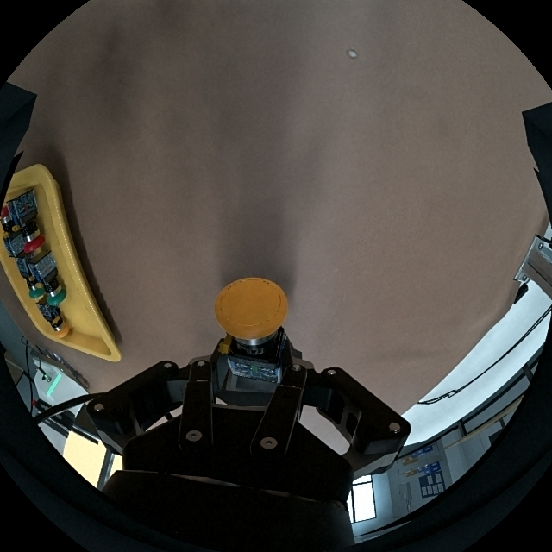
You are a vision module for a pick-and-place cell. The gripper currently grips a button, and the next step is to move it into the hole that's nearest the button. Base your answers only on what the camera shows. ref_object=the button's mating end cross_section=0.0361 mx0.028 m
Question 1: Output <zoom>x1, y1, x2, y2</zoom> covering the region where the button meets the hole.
<zoom>140, 210, 320, 390</zoom>
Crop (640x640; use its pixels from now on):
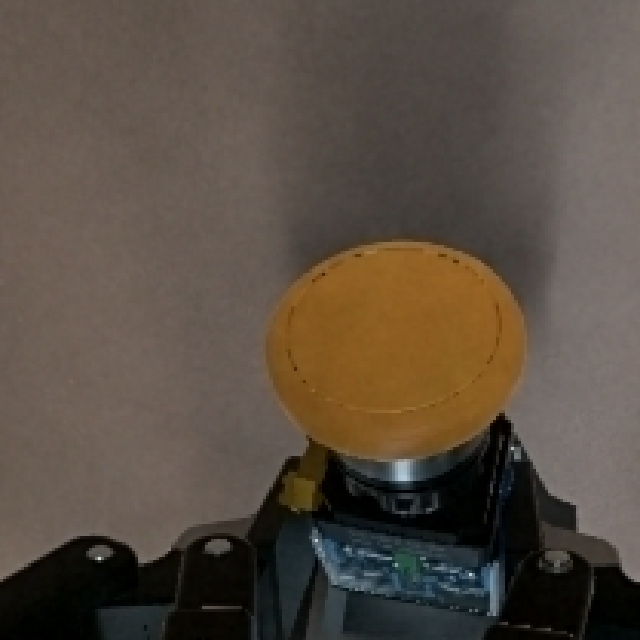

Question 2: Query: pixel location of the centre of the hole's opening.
x=417, y=576

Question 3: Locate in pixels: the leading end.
x=427, y=547

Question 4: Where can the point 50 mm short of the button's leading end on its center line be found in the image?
x=407, y=426

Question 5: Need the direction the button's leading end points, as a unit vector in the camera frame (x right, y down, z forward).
[0.01, 0.72, 0.69]

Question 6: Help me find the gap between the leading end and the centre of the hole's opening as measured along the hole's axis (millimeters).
10.8 mm

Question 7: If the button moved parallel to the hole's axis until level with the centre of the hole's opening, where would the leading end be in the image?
x=430, y=572

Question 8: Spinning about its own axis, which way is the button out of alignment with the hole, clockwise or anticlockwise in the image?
It's out clockwise.

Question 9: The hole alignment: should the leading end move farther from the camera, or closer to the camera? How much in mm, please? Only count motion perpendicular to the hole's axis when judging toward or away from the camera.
closer, 0.6 mm

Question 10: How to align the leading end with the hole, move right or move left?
left

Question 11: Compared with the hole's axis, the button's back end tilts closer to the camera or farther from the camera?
closer

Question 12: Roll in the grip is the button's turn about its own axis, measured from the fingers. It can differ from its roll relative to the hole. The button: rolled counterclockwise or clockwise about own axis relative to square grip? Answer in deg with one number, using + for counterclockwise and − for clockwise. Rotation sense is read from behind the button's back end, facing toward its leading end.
-9.8
